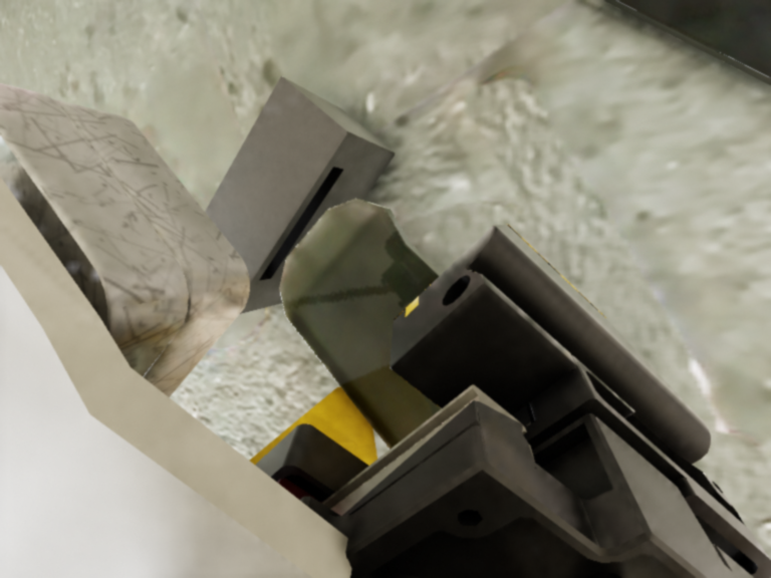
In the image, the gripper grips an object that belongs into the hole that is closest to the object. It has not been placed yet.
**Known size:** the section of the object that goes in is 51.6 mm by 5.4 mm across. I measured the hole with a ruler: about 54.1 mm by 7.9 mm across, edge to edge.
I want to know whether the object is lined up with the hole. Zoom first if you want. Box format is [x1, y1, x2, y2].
[180, 120, 430, 370]
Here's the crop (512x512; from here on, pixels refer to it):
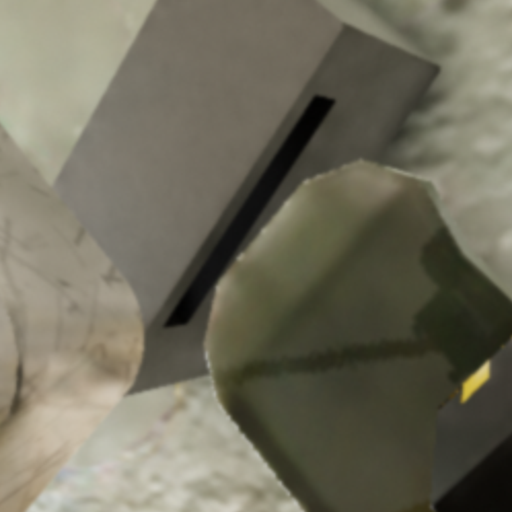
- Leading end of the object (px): (262, 235)
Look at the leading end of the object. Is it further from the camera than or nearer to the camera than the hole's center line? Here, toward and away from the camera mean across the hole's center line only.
Nearer
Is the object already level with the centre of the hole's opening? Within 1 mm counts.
No
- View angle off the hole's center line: 65°
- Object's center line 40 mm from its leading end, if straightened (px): (423, 385)
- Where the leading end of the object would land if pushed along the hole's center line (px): (236, 210)
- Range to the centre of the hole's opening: 17.4 cm
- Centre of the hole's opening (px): (246, 217)
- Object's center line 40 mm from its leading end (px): (407, 401)
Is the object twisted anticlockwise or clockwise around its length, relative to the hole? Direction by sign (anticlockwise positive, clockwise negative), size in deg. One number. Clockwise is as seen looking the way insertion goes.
1
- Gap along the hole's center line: 7.1 mm
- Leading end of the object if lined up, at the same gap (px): (272, 242)
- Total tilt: 6°
